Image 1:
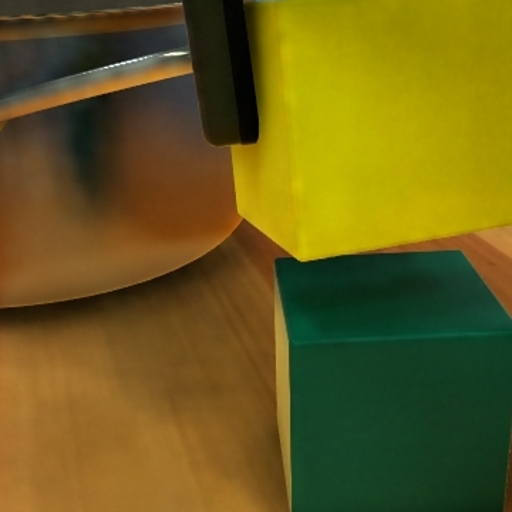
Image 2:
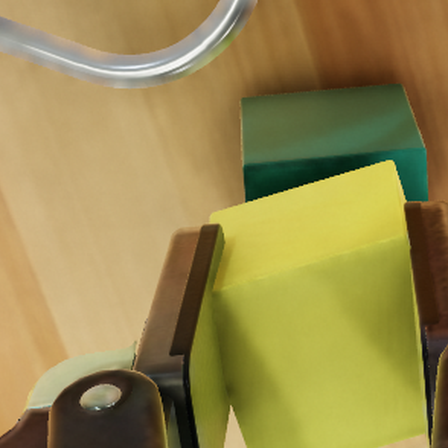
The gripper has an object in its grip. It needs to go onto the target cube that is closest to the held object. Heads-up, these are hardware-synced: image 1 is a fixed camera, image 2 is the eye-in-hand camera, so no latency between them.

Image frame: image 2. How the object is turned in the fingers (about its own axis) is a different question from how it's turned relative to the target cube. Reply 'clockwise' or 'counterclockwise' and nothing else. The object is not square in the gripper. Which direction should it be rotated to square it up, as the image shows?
clockwise

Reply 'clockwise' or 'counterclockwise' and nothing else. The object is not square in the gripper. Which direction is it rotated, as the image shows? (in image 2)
counterclockwise

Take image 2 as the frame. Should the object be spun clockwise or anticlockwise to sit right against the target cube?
clockwise

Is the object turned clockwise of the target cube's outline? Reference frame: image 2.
No.

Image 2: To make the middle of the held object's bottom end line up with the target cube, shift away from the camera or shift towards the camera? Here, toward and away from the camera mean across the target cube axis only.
away

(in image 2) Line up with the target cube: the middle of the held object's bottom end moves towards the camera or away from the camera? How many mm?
0.9 mm away

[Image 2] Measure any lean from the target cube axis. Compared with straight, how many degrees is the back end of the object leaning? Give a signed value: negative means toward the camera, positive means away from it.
-6°

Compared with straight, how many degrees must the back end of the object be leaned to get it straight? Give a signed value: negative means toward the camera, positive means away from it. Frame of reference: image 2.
+6°

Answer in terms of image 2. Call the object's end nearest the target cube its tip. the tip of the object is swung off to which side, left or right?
right

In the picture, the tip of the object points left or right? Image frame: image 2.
right
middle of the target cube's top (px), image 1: (385, 289)
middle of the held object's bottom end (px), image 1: (367, 220)
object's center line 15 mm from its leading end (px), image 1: (360, 107)
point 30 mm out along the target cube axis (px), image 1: (392, 69)
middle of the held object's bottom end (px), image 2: (328, 268)
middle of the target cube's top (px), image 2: (340, 239)
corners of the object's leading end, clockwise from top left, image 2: (209, 212), (392, 157), (444, 323), (266, 376)
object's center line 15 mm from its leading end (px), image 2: (329, 313)
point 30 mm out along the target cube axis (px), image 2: (359, 342)
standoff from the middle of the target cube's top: 10.0 mm
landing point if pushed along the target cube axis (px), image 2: (323, 237)
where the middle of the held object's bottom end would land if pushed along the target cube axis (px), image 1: (365, 288)

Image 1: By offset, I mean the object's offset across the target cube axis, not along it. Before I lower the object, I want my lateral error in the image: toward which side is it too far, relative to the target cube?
The left.

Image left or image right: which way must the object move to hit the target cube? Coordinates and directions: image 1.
Image right
